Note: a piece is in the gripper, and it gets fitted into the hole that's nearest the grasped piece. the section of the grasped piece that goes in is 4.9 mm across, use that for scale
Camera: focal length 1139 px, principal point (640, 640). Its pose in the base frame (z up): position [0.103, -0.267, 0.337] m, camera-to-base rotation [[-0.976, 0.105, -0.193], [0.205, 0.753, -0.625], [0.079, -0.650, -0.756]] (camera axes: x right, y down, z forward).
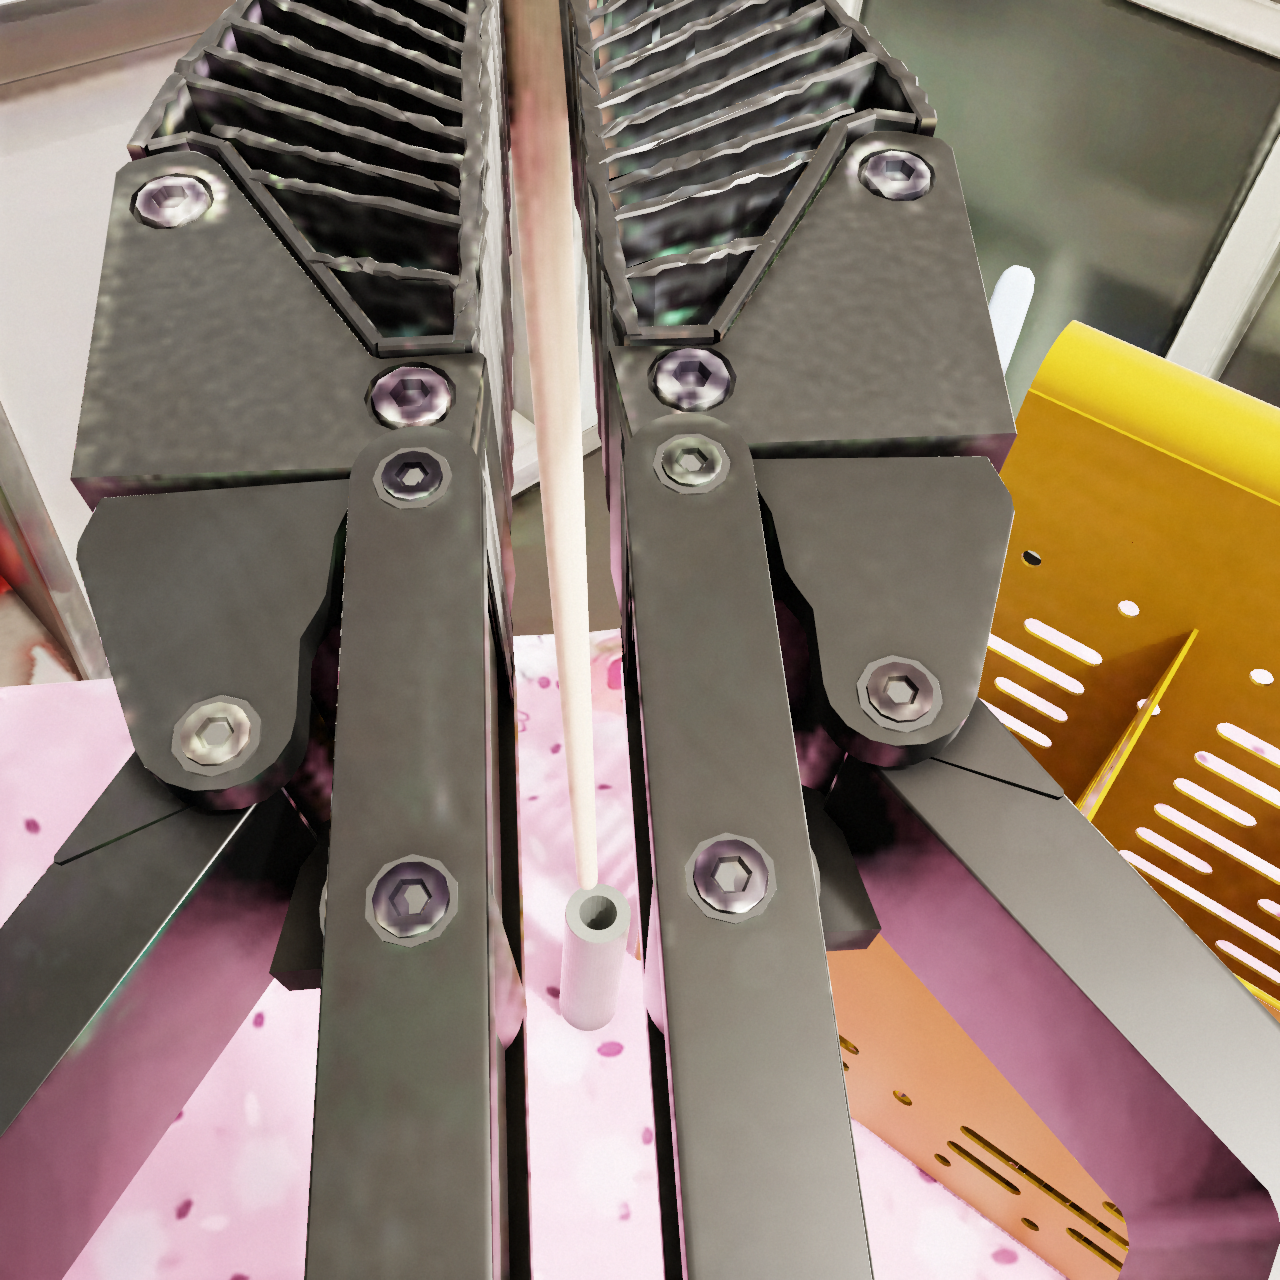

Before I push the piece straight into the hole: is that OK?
No. Swing the piece's top 4 degrees to the right, pivoting on its leading end. Move the piece 3.0 mm to the right and 1.9 mm nearer to the camera. Then push it straight in.
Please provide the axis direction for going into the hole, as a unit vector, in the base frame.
[0.00, 0.00, -1.00]
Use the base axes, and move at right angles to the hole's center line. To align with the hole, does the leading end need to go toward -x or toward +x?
-x
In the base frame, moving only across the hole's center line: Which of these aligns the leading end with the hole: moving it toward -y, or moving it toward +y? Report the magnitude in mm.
+y, 2.6 mm
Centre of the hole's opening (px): (598, 912)
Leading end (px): (587, 883)
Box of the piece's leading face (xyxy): [577, 874, 597, 892]
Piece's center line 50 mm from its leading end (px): (579, 753)
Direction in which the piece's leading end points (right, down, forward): [0.00, 0.65, 0.76]
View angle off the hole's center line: 27 degrees
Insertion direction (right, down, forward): [-0.08, 0.65, 0.76]
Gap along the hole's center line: 9.8 mm
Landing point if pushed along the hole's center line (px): (585, 903)
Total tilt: 4 degrees
